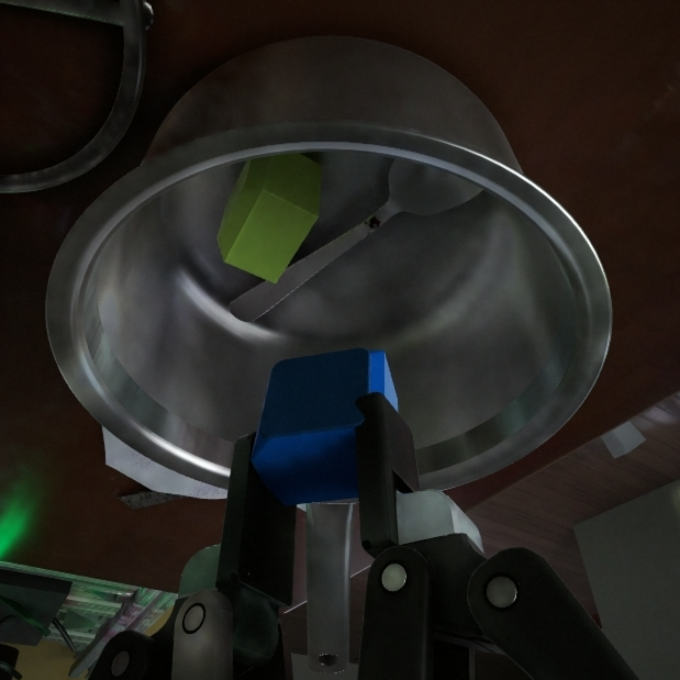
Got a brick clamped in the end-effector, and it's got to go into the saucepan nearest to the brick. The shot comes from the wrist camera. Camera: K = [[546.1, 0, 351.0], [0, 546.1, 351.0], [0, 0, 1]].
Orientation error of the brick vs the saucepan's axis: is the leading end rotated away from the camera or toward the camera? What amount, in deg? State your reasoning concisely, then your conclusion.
Leading end at [334, 380]
30 mm back along its center line: [326, 468]
If it were straight, that would be at [332, 476]
The difference has a component of 7.0 px toward the camera
At about 2.1 px/mm, that's 7.0 / 2.1 = 3.3 mm
Its tail end leans asin(3.3 / 30) = 6° that way, so its leading end points away from the camera
Answer: away, 6°

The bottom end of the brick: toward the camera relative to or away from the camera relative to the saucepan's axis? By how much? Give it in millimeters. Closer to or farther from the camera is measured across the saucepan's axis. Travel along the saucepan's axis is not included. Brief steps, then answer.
Leading end at [334, 380], saucepan at [332, 381]
Gap along the axis ≈ 4.4 mm
Pushed straight in, it lands at [334, 369]
Its miss has a component of 12.4 px toward the camera
Scale that way ≈ 2.2 px/mm
Offset = 12.4 / 2.2 = 5.6 mm
Answer: toward, 5.6 mm

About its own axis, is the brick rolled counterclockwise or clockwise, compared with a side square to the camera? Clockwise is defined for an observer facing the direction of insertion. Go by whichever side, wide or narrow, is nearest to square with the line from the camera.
counterclockwise

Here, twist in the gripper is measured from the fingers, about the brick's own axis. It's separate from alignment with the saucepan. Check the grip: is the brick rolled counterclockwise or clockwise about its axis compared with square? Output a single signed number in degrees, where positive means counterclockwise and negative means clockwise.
-14

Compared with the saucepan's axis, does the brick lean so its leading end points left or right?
right

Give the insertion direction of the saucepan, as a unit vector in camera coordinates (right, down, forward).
[-0.01, -0.74, 0.67]

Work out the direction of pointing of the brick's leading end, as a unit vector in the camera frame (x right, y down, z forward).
[0.04, -0.66, 0.75]
